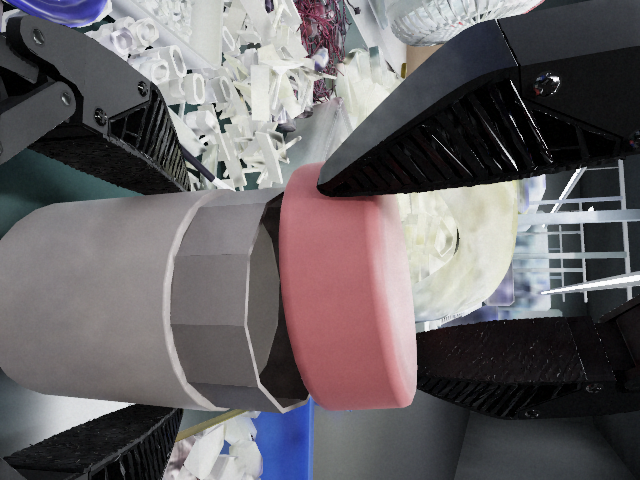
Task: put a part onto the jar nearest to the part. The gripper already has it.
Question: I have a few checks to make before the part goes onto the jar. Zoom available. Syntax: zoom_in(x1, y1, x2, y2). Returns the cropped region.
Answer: zoom_in(110, 100, 490, 480)
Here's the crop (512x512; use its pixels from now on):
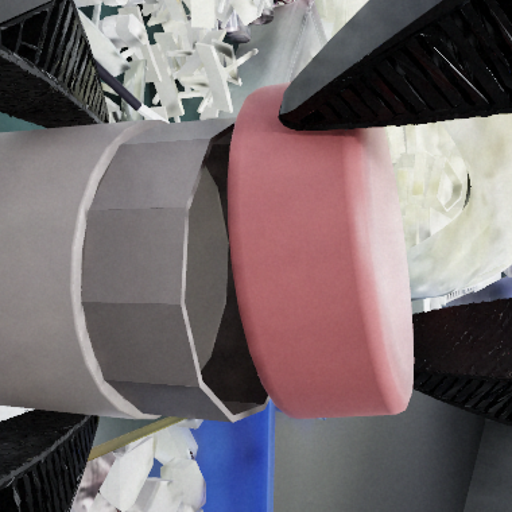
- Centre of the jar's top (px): [254, 265]
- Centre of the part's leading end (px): [284, 248]
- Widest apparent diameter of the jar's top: 300 px
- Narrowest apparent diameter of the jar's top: 118 px
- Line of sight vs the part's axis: 75°
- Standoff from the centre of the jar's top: 7 mm
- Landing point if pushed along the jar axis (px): [259, 248]
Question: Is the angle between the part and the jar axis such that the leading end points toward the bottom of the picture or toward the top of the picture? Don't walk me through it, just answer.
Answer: Down
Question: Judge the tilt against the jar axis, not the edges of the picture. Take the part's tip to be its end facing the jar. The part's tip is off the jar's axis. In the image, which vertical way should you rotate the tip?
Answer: Up
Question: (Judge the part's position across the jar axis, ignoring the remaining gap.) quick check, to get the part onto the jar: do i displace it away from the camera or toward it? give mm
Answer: toward the camera, 3 mm
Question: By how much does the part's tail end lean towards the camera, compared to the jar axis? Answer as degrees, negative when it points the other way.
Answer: -5
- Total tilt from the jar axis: 8°
